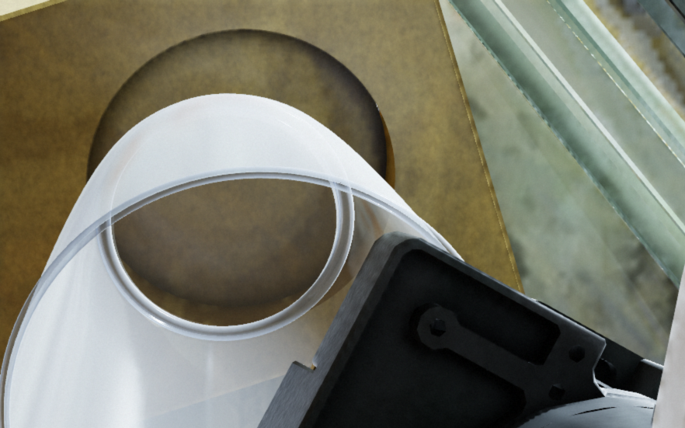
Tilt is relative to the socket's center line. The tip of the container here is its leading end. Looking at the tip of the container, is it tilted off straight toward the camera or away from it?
Toward
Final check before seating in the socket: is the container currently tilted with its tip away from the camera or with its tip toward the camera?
It is tilted with its tip 2° toward the camera.
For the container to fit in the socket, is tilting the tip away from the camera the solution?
Yes
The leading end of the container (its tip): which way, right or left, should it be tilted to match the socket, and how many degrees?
Left, 2°
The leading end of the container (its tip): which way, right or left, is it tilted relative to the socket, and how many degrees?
Right, 2°
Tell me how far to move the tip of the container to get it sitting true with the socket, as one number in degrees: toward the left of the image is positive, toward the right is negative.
2°
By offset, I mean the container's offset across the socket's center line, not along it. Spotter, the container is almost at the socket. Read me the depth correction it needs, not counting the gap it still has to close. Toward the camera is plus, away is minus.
+5.2 mm
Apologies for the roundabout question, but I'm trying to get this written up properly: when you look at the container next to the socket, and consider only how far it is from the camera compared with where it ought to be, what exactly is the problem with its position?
It's too far from the camera
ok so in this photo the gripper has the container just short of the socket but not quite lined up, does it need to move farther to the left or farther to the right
farther to the right
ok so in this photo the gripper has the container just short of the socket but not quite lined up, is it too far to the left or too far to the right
too far to the left
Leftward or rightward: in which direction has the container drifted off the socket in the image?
Leftward
